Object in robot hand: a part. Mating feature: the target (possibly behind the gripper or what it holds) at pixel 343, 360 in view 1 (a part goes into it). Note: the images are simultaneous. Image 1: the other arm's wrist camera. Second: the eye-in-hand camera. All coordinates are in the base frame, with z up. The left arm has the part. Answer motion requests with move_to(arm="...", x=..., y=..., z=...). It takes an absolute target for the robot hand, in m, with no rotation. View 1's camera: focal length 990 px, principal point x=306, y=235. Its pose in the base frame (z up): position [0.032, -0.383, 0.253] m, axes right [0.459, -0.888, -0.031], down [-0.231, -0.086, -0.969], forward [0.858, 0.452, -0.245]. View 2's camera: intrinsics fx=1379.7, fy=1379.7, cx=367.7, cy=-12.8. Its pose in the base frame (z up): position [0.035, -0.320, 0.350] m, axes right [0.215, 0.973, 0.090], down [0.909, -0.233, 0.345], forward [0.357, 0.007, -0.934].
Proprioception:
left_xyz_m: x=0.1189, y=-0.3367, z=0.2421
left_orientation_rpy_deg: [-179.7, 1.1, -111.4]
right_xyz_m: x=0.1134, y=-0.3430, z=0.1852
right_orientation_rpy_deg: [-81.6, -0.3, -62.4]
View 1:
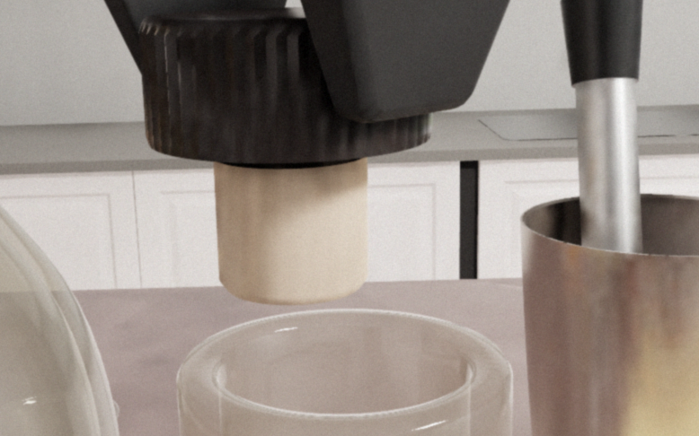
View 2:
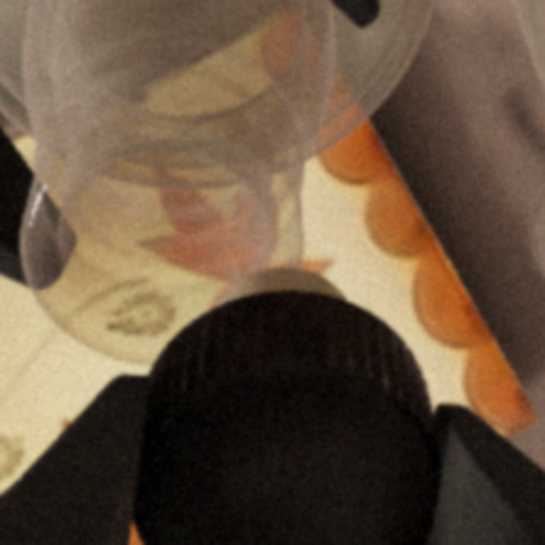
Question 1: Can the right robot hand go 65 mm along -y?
move_to(arm="right", x=0.1134, y=-0.4080, z=0.1852)

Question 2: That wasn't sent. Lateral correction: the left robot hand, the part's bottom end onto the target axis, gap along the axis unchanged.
move_to(arm="left", x=0.1086, y=-0.3471, z=0.2421)
